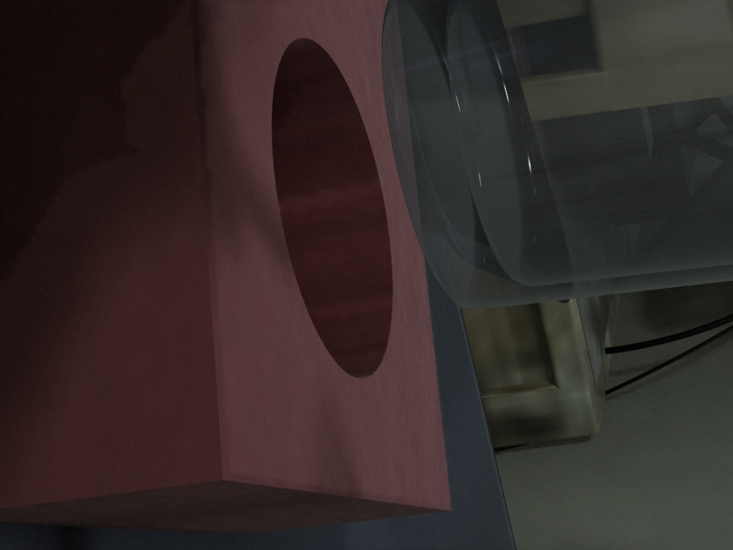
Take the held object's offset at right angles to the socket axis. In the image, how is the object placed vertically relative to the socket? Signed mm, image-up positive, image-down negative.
+7.9 mm
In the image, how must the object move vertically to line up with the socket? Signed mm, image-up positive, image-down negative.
-7.9 mm
